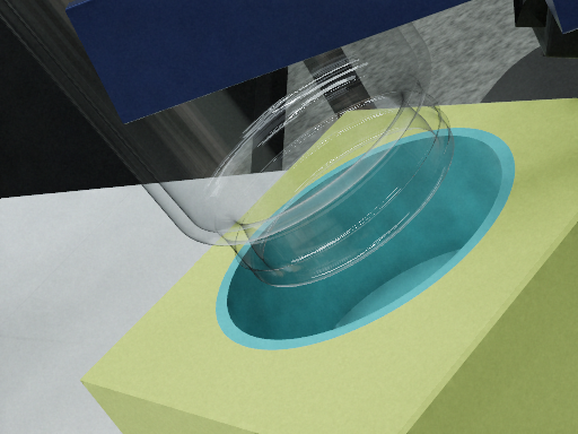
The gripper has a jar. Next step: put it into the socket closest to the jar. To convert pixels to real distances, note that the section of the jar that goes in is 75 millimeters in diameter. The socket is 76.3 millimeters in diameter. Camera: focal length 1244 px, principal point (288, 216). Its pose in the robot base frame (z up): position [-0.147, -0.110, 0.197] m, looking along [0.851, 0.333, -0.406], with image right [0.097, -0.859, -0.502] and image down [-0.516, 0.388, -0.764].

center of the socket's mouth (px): (359, 231)
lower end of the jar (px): (352, 203)
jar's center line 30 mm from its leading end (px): (284, 113)
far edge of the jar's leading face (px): (328, 165)
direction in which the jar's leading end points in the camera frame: [0.58, 0.72, 0.38]
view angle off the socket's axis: 64°
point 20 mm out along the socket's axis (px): (319, 167)
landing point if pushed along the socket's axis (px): (358, 211)
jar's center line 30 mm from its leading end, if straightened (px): (293, 108)
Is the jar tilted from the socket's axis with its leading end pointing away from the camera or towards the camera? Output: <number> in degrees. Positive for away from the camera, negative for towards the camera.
-1
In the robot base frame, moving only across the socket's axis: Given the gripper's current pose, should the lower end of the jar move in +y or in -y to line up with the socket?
-y
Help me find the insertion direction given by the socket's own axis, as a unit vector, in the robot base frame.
[0.00, 0.00, -1.00]
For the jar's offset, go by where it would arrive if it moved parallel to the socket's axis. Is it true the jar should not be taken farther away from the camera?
Yes
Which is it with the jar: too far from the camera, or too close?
Too far from the camera, 10 mm.
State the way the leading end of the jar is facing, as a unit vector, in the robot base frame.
[0.01, -0.09, -1.00]
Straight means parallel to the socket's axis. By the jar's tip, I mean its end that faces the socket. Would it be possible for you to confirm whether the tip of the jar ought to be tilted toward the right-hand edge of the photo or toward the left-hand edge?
It ought to be tilted toward the left-hand edge.
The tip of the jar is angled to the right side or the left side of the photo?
It is angled to the right side.
